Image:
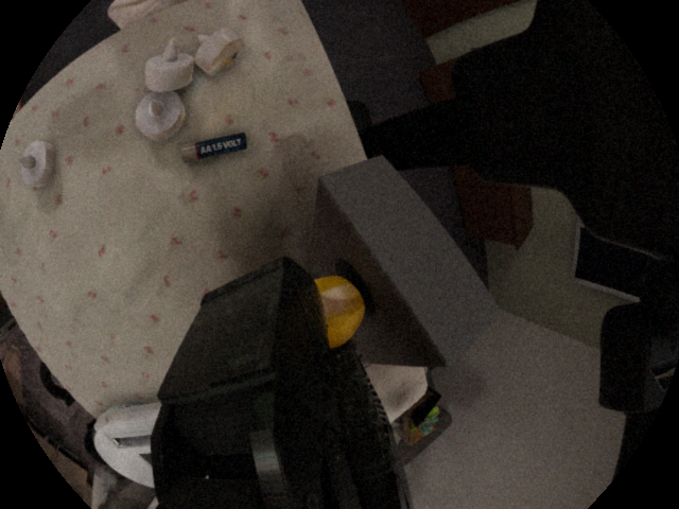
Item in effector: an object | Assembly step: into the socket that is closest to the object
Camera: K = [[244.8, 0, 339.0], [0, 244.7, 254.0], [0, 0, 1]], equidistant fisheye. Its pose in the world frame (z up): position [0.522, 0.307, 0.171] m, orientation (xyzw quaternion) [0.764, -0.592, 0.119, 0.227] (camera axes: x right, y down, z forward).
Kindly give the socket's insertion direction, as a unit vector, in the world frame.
[0.62, -0.78, 0.00]

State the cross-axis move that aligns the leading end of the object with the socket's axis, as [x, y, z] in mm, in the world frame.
[-3.3, -2.6, -9.2]

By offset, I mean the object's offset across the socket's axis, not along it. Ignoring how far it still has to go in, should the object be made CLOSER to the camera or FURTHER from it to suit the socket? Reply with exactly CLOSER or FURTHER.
FURTHER

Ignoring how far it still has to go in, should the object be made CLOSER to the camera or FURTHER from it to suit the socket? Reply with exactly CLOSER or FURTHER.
FURTHER

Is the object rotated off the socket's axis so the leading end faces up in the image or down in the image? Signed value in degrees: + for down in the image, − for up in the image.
-6

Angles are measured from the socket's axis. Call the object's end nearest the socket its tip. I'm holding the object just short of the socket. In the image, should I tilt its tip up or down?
Down
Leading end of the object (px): [354, 291]
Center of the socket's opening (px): [354, 288]
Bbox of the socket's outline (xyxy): [335, 258, 375, 317]
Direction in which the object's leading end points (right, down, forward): [0.78, -0.53, 0.33]
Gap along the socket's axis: 4.0 mm
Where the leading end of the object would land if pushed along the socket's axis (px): [360, 287]
